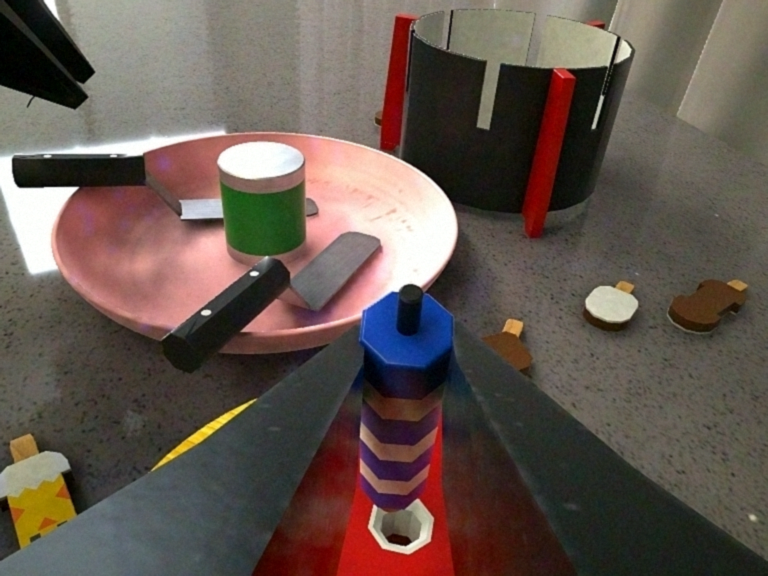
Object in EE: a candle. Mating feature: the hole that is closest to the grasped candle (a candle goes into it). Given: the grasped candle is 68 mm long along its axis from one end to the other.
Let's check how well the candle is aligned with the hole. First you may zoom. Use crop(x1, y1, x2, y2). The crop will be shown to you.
crop(220, 316, 480, 576)
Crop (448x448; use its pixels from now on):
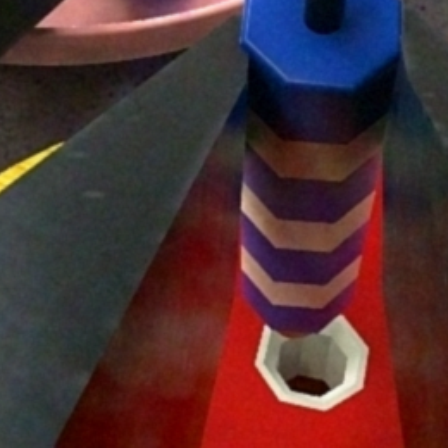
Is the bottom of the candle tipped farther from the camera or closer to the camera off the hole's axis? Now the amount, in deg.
Farther, 15°
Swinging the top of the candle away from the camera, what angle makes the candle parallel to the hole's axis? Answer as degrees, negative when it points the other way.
15
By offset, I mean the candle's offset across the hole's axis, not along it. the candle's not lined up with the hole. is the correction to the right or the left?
to the right
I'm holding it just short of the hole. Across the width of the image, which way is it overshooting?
To the left.
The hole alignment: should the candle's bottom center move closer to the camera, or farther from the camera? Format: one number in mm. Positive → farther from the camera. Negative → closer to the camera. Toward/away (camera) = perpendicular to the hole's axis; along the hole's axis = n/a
4.1
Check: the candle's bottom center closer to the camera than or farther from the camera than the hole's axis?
Closer
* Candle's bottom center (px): [294, 315]
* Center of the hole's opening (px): [312, 356]
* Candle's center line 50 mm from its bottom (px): [315, 95]
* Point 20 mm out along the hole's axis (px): [326, 259]
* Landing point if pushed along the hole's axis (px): [286, 381]
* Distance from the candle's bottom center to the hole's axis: 5.0 mm
